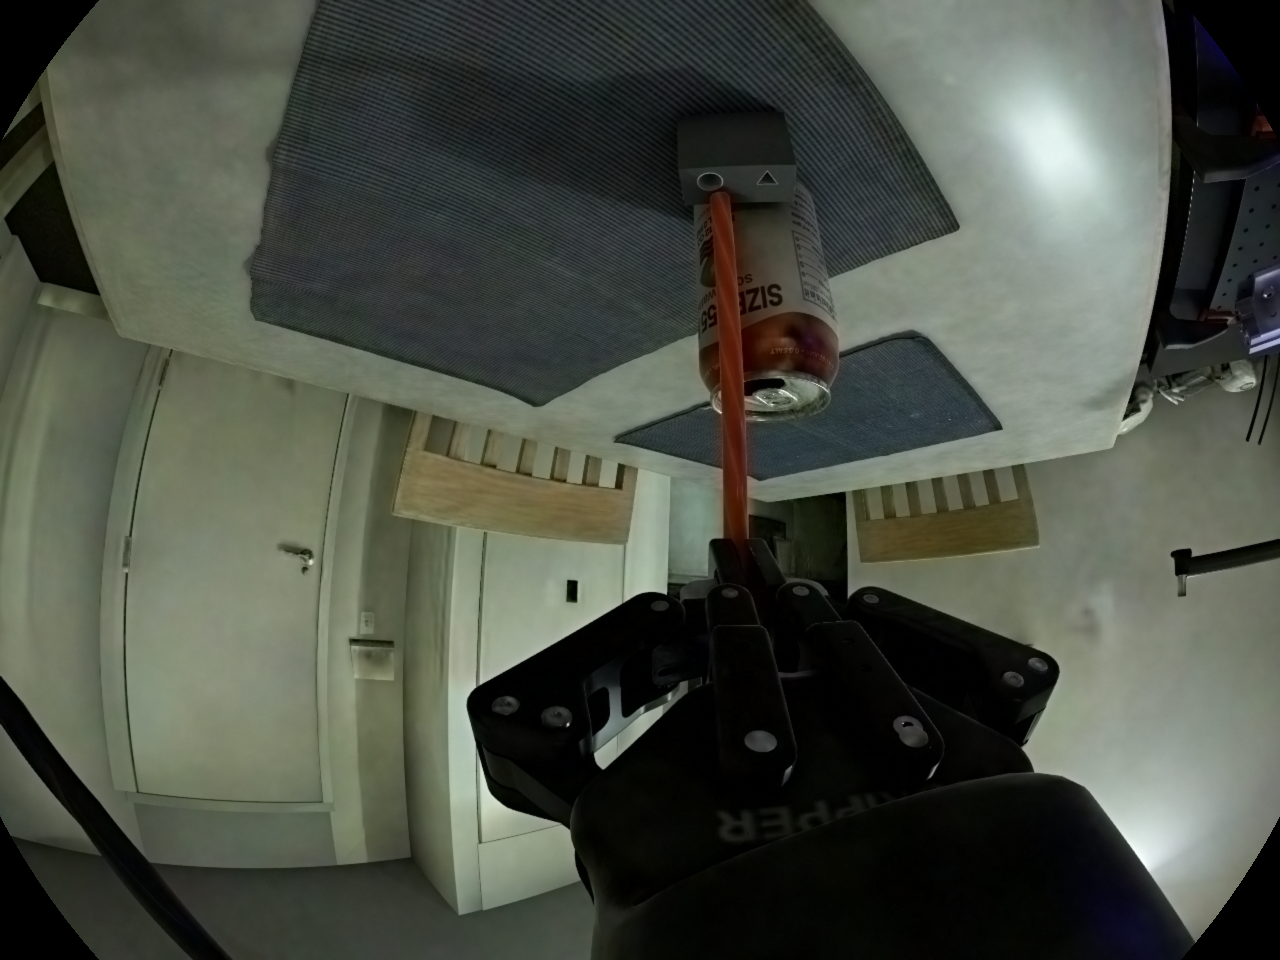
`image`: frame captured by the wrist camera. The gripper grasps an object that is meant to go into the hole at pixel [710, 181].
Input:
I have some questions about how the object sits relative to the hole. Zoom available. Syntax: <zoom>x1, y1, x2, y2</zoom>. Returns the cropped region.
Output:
<zoom>660, 140, 770, 250</zoom>
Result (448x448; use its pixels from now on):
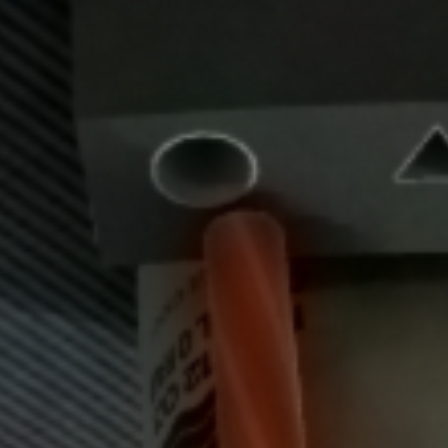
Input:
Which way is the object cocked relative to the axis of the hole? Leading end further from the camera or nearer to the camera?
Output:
Nearer
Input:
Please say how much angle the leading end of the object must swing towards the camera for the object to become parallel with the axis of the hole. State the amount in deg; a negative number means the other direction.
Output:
-5
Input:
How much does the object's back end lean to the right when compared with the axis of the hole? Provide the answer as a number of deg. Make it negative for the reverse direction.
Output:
1
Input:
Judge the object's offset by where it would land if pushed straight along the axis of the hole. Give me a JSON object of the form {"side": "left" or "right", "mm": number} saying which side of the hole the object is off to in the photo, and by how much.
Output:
{"side": "right", "mm": 3.7}
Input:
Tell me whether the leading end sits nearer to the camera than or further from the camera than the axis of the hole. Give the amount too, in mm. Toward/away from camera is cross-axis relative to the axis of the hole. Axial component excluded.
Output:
8.2 mm further
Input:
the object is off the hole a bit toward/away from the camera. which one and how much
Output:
away, 8.2 mm
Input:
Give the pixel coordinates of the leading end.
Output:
(243, 234)
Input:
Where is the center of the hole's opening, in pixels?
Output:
(204, 170)
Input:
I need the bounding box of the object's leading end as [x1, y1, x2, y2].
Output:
[204, 209, 283, 258]
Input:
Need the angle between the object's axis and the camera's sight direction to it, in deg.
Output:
49
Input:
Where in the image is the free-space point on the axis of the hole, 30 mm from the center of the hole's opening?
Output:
(216, 373)
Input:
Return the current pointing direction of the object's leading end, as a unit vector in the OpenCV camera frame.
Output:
[0.01, -0.99, 0.15]
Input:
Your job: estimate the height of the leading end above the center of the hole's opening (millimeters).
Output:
2.0
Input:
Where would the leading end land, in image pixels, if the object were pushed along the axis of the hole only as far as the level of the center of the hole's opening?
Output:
(242, 222)
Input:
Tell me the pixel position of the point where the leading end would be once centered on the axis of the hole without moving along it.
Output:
(204, 182)
